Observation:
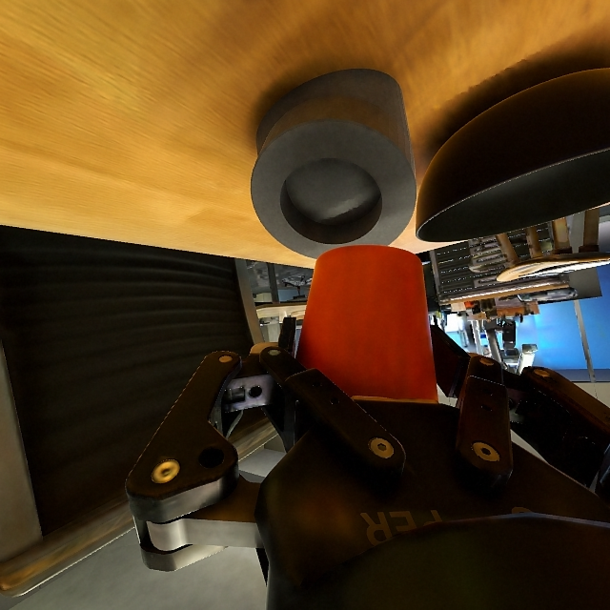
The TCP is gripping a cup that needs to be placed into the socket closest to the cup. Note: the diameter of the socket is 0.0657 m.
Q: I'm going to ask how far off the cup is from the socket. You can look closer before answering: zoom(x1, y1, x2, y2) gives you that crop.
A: zoom(220, 110, 560, 450)
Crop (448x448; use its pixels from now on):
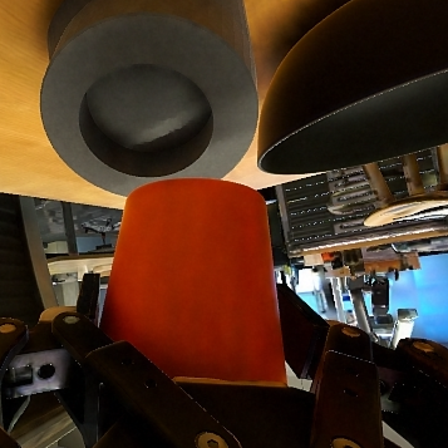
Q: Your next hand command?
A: Tilt the cup's tail end 3 degrees left and 26 degrees towards the camera, pivoting on its leading end. Shift the cup 25.6 mm left. Then push it straight in.
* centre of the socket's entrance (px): [144, 129]
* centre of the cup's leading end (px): [193, 197]
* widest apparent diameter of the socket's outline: 135 px
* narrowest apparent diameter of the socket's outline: 113 px
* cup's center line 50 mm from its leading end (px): [187, 316]
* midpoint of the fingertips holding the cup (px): [178, 290]
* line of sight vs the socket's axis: 39 degrees
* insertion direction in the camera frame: [0.16, -0.84, 0.53]
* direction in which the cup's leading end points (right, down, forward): [0.08, -0.99, 0.11]
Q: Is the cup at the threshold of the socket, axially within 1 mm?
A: no
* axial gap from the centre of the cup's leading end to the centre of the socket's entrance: 41.8 mm
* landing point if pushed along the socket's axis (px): [197, 132]
